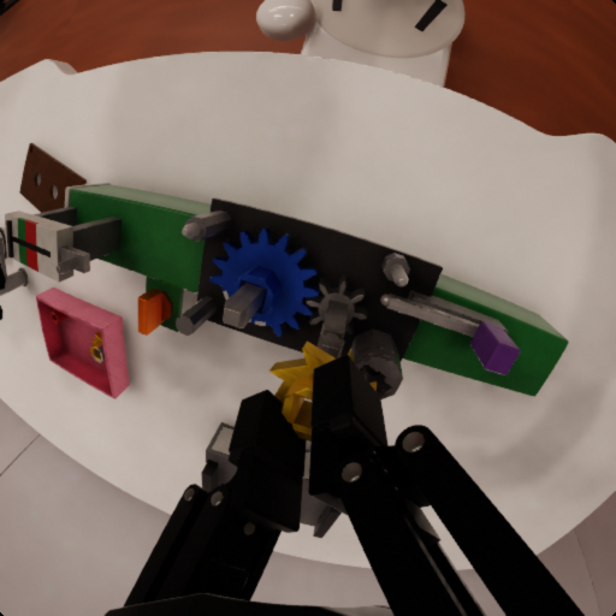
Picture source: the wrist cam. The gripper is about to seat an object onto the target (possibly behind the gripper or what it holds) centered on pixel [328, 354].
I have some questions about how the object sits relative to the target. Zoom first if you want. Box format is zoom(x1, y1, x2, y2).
zoom(220, 310, 400, 490)
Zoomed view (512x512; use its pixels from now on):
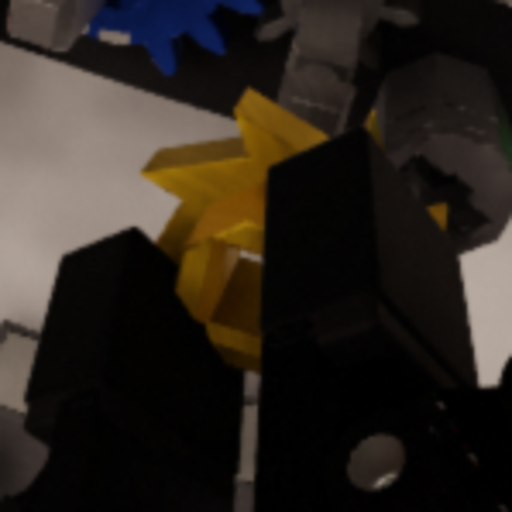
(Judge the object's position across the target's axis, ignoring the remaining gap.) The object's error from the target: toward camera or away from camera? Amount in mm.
Away from camera, 5.8 mm.
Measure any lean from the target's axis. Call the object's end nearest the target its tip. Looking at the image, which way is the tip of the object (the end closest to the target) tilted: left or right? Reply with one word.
right
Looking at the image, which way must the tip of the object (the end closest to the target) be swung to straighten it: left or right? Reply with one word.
left
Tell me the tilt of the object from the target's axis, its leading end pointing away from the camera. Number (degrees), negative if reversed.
7
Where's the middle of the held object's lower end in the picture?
[293, 228]
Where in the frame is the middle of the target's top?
[308, 126]
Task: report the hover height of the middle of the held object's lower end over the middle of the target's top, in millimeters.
10.5 mm
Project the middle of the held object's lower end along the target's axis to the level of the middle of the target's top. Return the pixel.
[304, 170]
